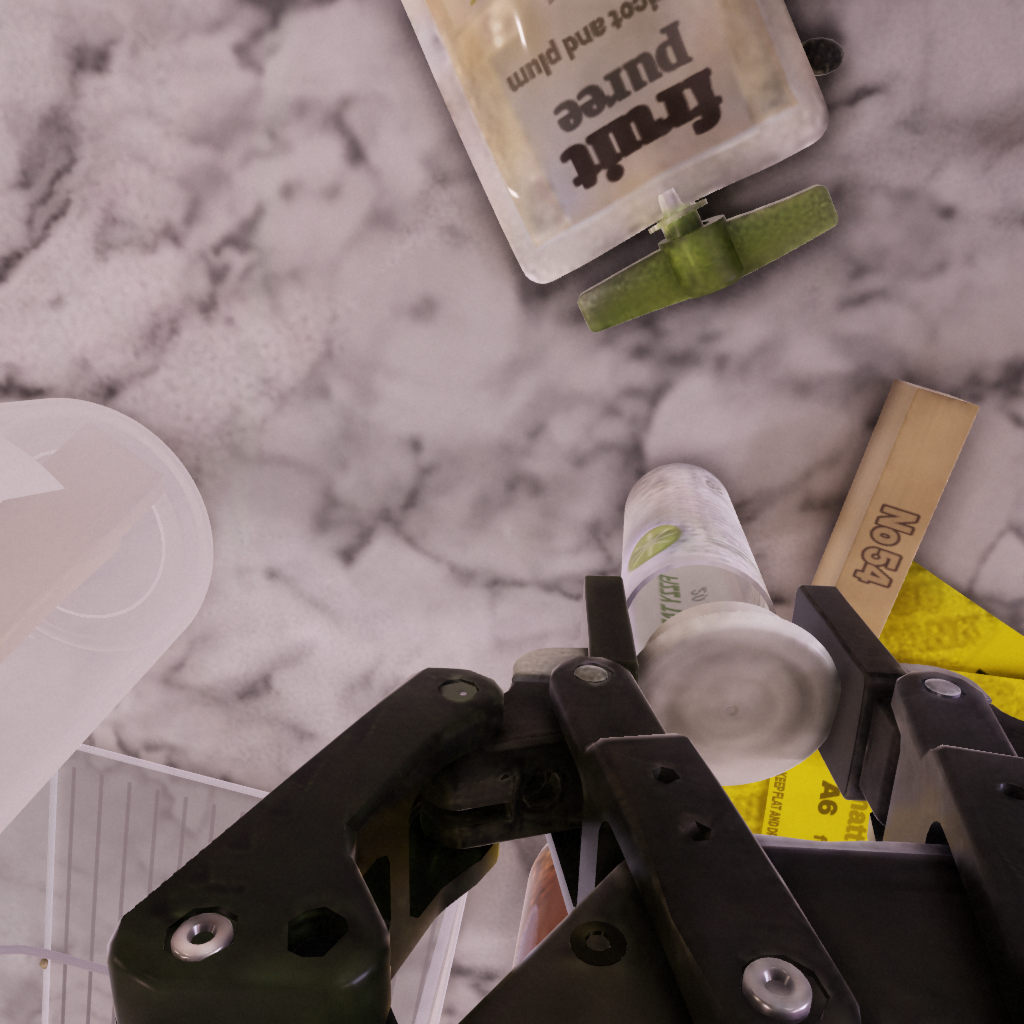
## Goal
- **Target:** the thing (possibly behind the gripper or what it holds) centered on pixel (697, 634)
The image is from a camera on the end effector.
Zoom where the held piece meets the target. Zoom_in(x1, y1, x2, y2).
zoom_in(580, 450, 890, 760)
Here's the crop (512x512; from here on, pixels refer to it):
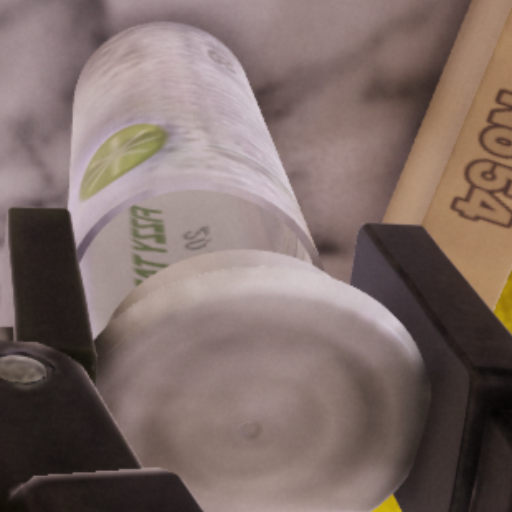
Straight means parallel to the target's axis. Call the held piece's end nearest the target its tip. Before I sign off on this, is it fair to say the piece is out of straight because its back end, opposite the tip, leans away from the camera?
Yes
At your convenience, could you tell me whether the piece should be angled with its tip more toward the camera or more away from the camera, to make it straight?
Away
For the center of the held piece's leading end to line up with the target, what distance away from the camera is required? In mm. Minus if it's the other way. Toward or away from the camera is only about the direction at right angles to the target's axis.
0.6
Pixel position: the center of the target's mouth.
[194, 304]
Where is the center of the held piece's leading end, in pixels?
[231, 357]
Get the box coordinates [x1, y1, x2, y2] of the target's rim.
[72, 190, 318, 413]
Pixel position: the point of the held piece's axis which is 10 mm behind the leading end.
[247, 424]
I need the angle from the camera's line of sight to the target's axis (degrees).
24 degrees
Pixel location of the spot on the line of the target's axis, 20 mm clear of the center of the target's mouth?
[207, 384]
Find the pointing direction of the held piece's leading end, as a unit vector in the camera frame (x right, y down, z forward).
[0.04, -0.50, 0.87]
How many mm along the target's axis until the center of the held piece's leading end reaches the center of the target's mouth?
15.9 mm
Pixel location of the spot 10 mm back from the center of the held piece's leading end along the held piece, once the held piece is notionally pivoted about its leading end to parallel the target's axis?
[240, 403]
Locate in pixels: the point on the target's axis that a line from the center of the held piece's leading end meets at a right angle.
[204, 366]
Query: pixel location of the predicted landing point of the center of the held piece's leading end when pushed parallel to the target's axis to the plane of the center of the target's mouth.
[218, 296]
